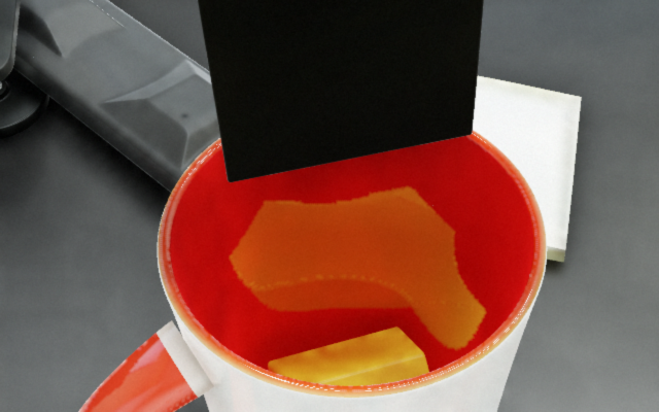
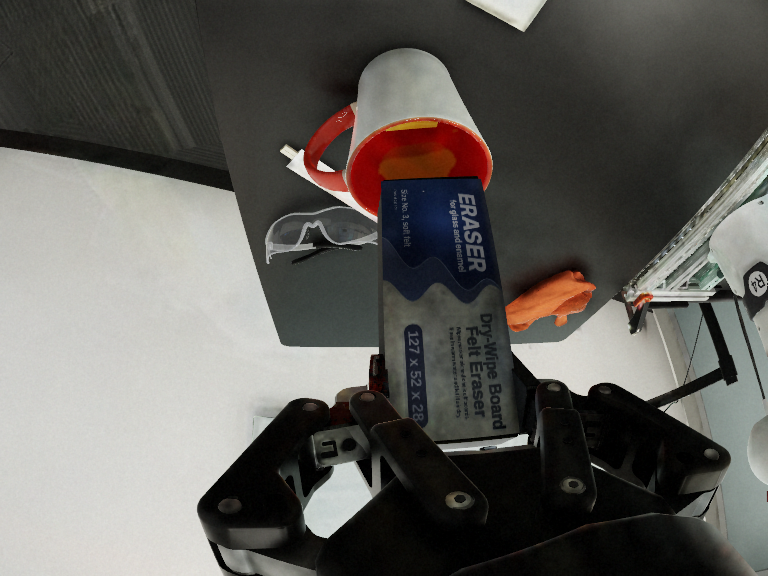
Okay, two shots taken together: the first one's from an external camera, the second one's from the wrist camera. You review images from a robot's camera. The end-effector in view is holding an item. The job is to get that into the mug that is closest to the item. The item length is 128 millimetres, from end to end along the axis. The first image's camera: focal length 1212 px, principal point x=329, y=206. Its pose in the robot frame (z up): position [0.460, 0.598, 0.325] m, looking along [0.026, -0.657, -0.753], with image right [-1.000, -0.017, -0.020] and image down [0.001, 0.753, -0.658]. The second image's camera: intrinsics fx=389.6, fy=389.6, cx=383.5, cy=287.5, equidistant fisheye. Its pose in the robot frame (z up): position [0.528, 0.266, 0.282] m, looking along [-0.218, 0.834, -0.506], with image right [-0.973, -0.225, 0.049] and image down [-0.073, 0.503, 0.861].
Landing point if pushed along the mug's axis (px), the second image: x=420, y=163
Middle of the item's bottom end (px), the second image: x=426, y=195
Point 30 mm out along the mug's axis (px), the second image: x=426, y=214
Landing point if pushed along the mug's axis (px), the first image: x=337, y=192
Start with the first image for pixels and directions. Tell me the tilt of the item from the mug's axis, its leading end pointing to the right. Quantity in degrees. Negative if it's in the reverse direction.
-1
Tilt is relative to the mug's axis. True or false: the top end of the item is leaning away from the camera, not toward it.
False
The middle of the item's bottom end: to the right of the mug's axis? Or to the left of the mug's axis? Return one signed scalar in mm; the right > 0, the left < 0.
-3
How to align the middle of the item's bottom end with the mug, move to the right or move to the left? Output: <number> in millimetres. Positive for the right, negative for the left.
3
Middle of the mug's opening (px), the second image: x=420, y=177
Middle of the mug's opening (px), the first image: x=351, y=229
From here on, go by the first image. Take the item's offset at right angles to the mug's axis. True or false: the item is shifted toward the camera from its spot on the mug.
False
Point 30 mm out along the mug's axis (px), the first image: x=350, y=138
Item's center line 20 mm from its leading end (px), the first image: x=335, y=46
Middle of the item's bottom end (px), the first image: x=335, y=113
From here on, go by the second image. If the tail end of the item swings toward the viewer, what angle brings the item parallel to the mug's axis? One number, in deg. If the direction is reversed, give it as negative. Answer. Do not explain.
2
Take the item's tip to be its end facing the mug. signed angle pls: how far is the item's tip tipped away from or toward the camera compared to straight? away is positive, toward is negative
-2°
